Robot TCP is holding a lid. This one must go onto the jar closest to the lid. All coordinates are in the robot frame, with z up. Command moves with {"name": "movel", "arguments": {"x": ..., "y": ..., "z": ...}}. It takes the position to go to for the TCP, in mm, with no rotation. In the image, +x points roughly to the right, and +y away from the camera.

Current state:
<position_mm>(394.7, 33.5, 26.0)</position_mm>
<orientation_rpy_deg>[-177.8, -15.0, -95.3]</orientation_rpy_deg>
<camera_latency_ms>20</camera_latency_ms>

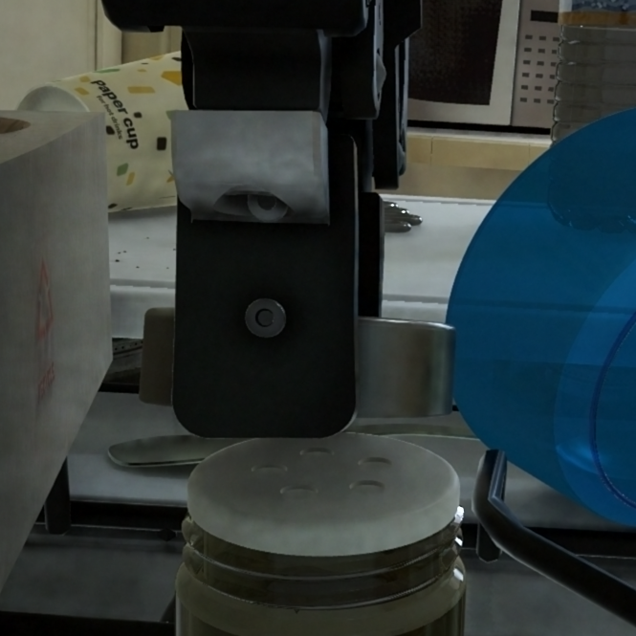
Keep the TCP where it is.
{"name": "movel", "arguments": {"x": 394.7, "y": 33.5, "z": 26.0}}

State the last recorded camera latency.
20 ms

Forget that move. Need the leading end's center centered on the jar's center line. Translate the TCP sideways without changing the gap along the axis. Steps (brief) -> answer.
Now at (394.7, 33.5, 26.0)
Move by (4.2, -0.2, 0.0)
x: 394.7 + 4.2 = 398.9
y: 33.5 - 0.2 = 33.3
z: 26.0 + 0.0 = 26.0
Answer: {"name": "movel", "arguments": {"x": 398.9, "y": 33.3, "z": 26.0}}
